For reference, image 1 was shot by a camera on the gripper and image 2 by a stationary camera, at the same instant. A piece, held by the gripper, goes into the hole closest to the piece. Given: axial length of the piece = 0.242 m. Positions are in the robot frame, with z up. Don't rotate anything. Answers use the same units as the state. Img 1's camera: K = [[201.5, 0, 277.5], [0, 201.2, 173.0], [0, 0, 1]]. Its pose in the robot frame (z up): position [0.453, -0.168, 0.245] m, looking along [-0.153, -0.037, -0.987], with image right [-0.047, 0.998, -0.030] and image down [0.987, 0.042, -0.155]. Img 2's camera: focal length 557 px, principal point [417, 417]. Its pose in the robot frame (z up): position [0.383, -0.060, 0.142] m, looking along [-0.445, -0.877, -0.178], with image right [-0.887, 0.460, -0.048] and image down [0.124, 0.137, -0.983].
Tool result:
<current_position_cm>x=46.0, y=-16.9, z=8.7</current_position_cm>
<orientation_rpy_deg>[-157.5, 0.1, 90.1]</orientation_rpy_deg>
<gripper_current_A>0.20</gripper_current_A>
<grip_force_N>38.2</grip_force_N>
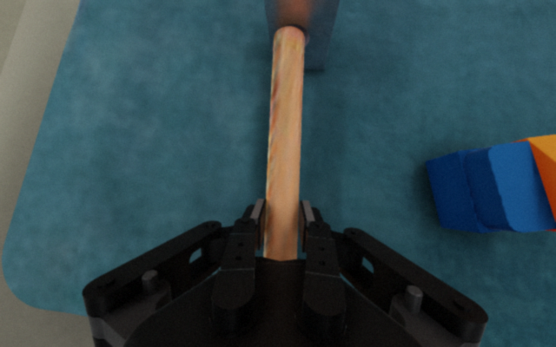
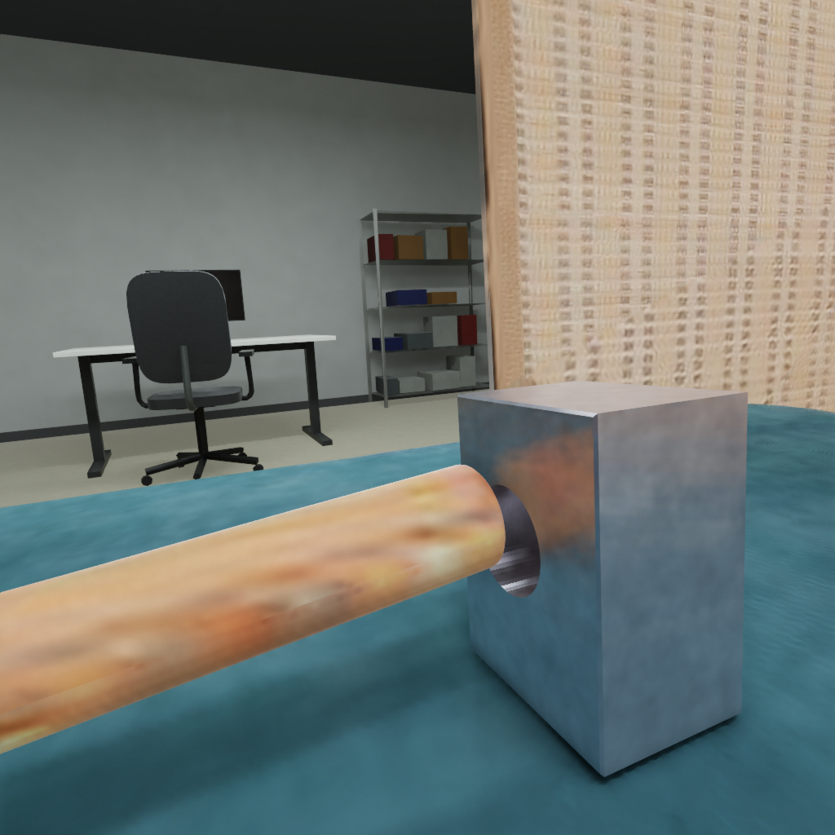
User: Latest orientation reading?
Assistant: [-157.5, 0.1, 90.1]
